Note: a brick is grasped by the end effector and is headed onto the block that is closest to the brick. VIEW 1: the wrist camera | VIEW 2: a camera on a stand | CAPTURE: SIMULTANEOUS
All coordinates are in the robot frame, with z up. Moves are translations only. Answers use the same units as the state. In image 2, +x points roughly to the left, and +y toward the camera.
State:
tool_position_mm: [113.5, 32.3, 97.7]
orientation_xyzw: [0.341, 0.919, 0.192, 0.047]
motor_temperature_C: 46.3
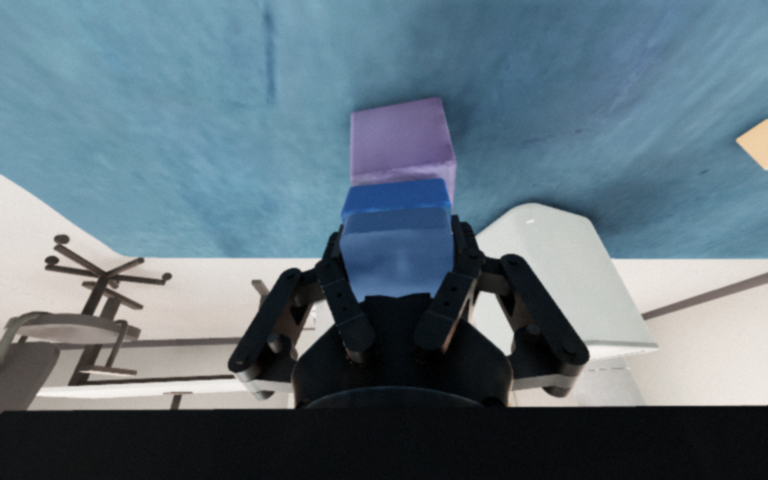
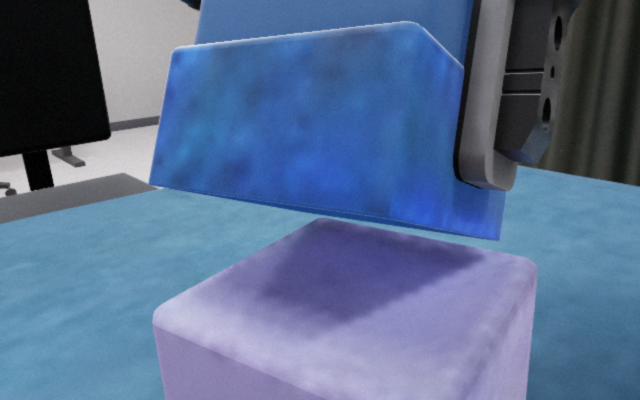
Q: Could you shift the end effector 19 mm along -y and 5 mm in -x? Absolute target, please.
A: [108.5, 13.3, 97.7]
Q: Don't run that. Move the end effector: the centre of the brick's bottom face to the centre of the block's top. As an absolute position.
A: [109.1, 37.1, 82.4]
